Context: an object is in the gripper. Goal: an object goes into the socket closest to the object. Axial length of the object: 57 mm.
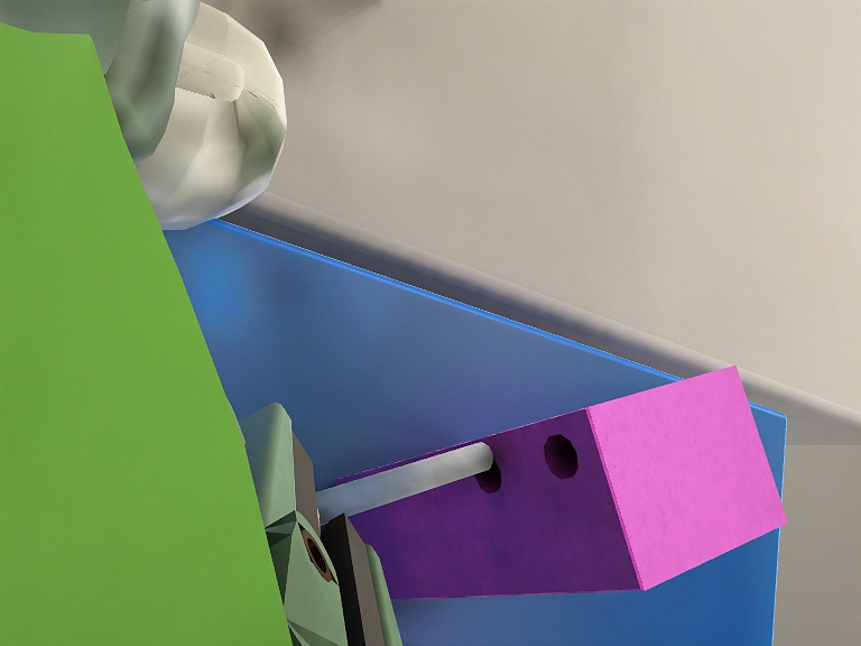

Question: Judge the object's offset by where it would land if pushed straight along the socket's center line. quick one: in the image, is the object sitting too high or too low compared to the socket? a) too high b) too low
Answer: a
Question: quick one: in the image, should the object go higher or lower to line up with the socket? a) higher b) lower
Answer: b
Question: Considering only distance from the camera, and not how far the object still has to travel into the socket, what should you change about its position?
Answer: Move it farther from the camera
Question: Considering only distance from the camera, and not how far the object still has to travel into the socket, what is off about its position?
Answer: It is too close to the camera
